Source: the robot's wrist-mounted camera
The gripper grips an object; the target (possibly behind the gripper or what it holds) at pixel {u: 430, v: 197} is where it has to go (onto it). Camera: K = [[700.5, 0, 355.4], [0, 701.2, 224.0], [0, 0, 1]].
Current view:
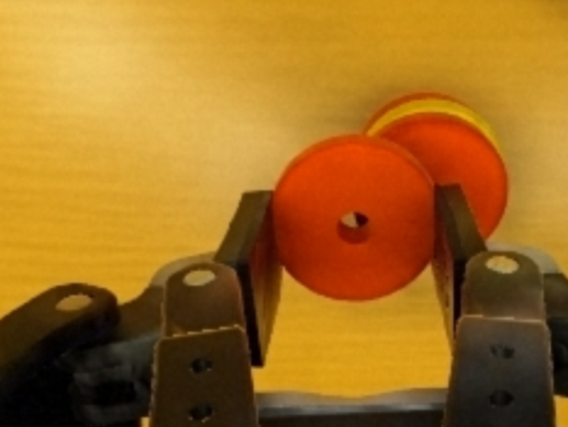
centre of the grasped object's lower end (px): (354, 212)
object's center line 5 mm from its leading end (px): (354, 221)
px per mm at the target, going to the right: 4.2
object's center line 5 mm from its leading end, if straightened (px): (354, 221)

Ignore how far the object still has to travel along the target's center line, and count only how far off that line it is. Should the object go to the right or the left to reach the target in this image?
The right

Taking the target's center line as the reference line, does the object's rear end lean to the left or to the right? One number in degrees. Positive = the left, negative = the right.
0
